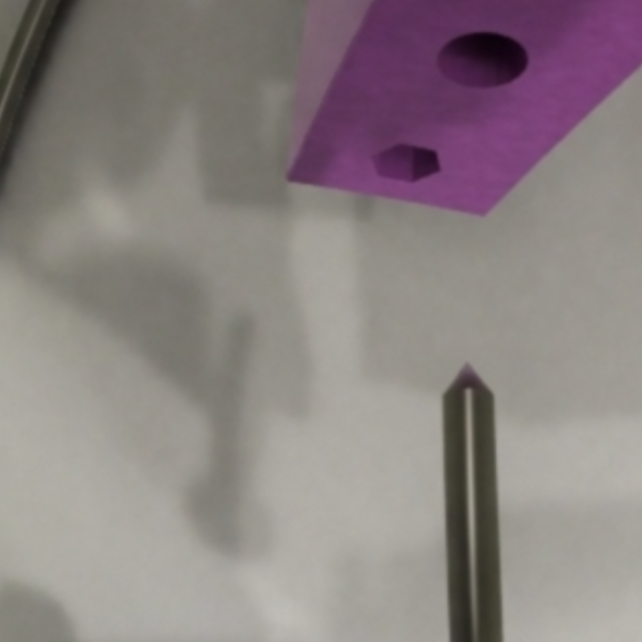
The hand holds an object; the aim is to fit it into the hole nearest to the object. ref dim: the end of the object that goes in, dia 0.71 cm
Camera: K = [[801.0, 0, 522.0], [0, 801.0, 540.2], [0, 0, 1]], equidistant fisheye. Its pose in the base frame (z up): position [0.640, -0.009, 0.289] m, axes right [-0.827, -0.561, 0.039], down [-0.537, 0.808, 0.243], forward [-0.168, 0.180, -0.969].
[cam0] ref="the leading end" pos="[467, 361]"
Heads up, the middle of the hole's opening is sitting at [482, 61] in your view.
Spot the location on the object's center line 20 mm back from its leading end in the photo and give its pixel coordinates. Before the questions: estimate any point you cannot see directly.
[474, 593]
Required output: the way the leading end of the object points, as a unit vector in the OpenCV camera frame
[-0.04, -0.99, 0.10]
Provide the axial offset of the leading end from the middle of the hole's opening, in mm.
29.5 mm
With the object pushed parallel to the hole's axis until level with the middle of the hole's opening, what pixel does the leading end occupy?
[465, 91]
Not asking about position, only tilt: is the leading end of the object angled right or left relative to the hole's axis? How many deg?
Left, 1°
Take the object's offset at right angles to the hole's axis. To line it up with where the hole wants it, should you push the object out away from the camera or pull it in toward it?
Pull in
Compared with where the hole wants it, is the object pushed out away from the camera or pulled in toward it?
Pushed out
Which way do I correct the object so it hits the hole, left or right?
right
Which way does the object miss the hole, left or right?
left
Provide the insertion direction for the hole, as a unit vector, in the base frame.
[0.54, -0.77, -0.35]
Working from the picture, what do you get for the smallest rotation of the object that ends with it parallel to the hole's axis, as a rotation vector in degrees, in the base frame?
[0, 0, -1]
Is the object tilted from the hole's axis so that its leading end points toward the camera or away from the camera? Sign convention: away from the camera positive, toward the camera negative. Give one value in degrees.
0
